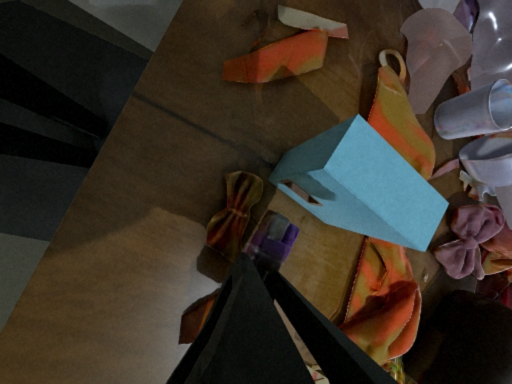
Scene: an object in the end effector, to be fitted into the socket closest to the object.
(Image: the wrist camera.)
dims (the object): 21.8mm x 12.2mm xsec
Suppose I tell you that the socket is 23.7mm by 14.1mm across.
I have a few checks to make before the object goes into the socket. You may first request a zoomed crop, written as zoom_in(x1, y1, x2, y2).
zoom_in(210, 150, 350, 290)
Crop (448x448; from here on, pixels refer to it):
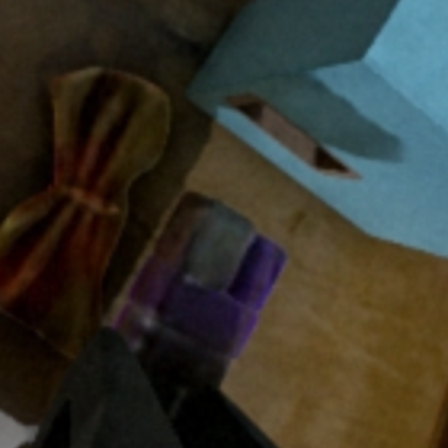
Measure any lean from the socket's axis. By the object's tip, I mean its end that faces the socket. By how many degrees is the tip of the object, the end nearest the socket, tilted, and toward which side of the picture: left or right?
4° to the left
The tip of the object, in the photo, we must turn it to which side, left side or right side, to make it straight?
right
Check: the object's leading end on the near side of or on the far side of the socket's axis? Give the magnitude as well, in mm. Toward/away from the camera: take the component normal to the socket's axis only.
Hard to tell from this view: probably between 8.0 mm to the near side and 3.0 mm to the far side. I'd look again from closer, or from another side.
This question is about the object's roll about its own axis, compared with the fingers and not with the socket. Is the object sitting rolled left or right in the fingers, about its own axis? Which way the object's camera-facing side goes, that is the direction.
right
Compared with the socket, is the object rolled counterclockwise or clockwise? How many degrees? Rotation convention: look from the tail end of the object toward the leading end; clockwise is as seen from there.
clockwise, 12 deg
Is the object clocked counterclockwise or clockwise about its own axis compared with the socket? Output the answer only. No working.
clockwise
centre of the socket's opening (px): (290, 137)
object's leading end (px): (239, 216)
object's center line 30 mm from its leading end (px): (162, 360)
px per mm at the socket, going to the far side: 1.3
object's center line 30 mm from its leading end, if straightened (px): (151, 353)
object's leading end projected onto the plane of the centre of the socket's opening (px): (293, 132)
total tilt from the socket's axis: 4 deg
